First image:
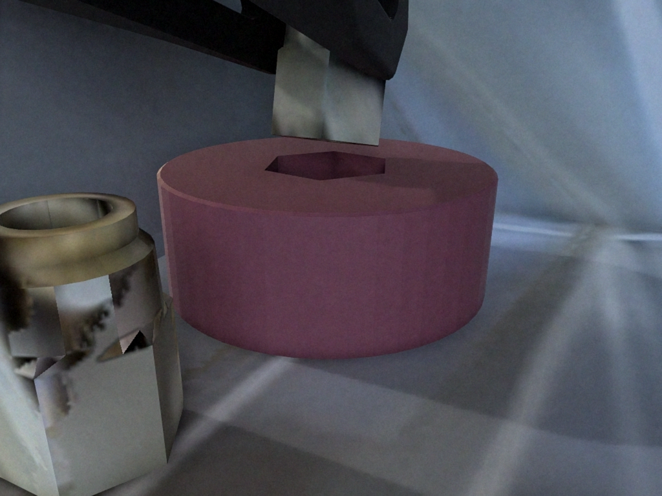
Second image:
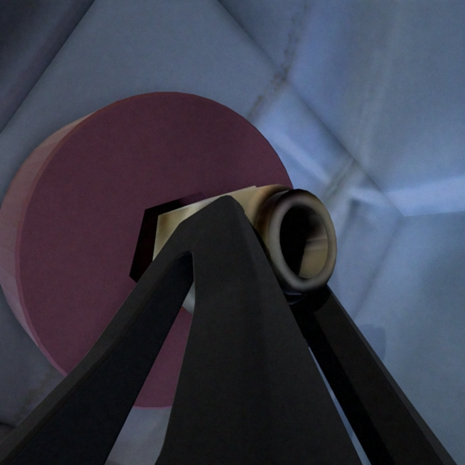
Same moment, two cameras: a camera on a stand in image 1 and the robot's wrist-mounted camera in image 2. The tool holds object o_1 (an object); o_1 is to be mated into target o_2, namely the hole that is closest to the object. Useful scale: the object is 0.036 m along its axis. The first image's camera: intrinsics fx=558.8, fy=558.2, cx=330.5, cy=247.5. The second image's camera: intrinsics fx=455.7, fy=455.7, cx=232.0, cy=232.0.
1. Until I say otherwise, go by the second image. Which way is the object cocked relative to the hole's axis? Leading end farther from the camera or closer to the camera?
Closer
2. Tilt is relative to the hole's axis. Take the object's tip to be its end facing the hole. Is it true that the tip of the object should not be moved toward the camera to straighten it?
Yes
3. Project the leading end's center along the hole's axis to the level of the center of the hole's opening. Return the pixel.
(186, 253)
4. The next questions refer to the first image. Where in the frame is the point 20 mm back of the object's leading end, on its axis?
(335, 58)
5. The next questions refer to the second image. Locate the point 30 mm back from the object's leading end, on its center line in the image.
(284, 243)
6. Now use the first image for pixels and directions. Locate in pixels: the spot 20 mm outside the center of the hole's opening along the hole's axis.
(328, 83)
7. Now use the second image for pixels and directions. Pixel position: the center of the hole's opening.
(187, 253)
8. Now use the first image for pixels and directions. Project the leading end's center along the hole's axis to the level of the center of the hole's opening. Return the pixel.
(327, 164)
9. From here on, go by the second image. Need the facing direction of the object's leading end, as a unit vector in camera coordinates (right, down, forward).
[-0.66, 0.12, 0.74]
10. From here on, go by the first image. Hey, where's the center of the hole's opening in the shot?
(327, 164)
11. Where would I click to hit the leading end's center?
(327, 140)
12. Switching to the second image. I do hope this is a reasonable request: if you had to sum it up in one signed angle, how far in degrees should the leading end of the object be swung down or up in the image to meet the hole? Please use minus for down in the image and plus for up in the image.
+12°
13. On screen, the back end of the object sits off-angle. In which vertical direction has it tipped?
Up
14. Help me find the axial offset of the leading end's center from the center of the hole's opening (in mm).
6.0 mm
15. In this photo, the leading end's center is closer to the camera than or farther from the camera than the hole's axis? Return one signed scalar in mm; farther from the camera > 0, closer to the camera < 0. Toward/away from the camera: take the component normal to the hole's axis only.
-0.2
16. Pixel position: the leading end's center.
(197, 255)
